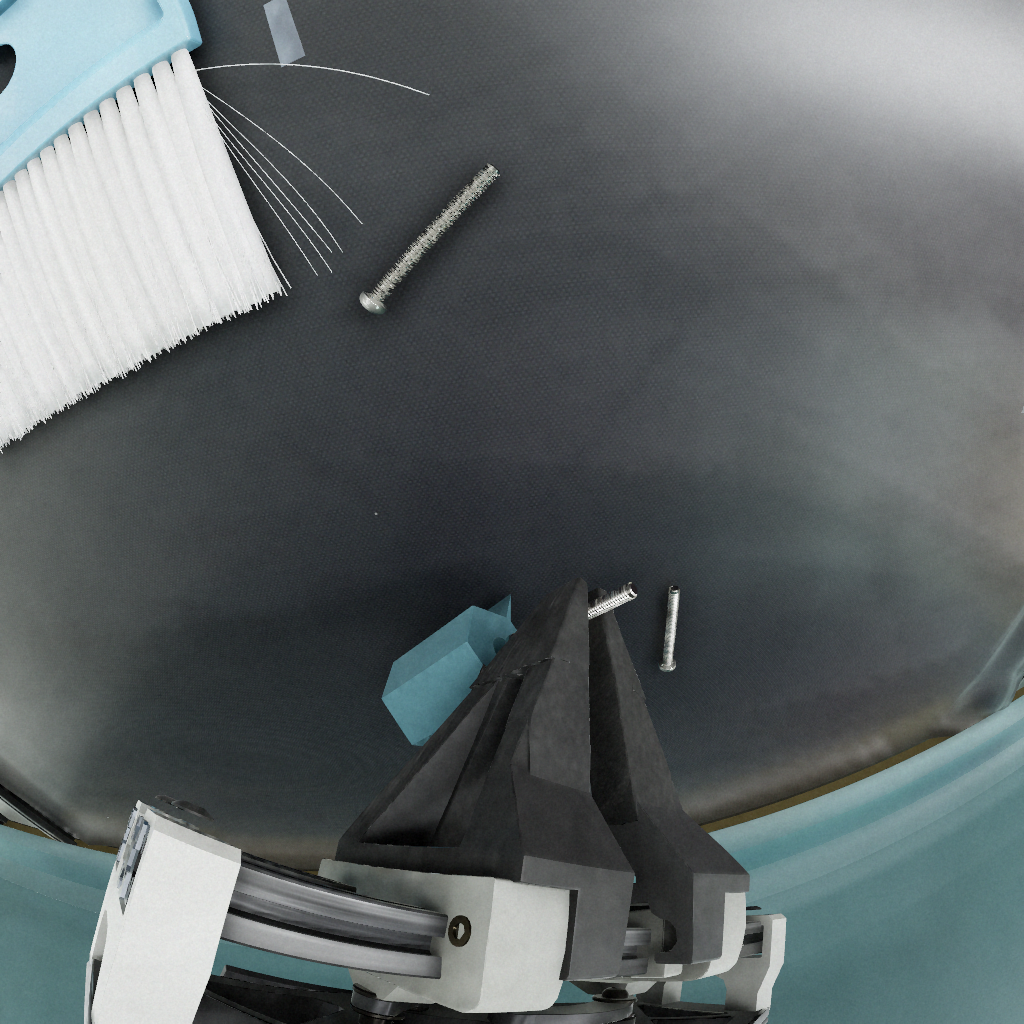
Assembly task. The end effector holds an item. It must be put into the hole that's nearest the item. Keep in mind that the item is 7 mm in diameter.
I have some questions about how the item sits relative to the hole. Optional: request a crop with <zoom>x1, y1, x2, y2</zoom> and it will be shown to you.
<zoom>460, 590, 560, 690</zoom>
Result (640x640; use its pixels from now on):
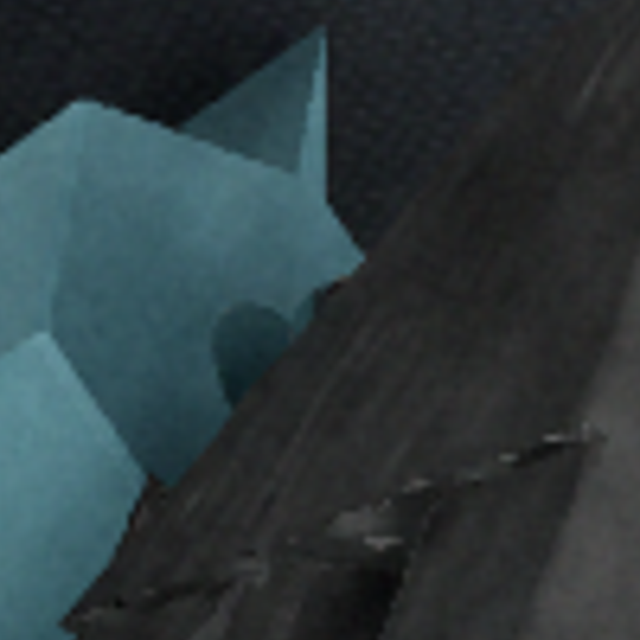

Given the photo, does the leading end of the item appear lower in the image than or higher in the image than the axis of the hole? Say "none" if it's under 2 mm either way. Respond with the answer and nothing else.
none

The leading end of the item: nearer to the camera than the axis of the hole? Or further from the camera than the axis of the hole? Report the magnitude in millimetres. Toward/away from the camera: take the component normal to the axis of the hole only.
0.2 mm nearer

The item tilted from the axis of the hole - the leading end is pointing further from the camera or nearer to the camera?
Further

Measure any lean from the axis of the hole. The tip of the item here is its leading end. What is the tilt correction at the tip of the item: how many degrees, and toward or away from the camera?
16° toward the camera

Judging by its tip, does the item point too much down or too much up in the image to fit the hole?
up

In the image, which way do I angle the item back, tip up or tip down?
Tip down

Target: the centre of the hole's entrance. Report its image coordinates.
[291, 401]

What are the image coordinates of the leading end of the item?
[332, 368]

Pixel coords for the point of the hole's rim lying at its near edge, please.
[244, 431]

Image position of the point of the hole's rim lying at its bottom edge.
[355, 496]

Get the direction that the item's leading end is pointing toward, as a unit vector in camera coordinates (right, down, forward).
[-0.66, 0.47, 0.59]

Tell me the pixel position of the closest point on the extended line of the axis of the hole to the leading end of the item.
[337, 371]

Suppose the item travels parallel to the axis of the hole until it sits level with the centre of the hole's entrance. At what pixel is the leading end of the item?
[287, 397]
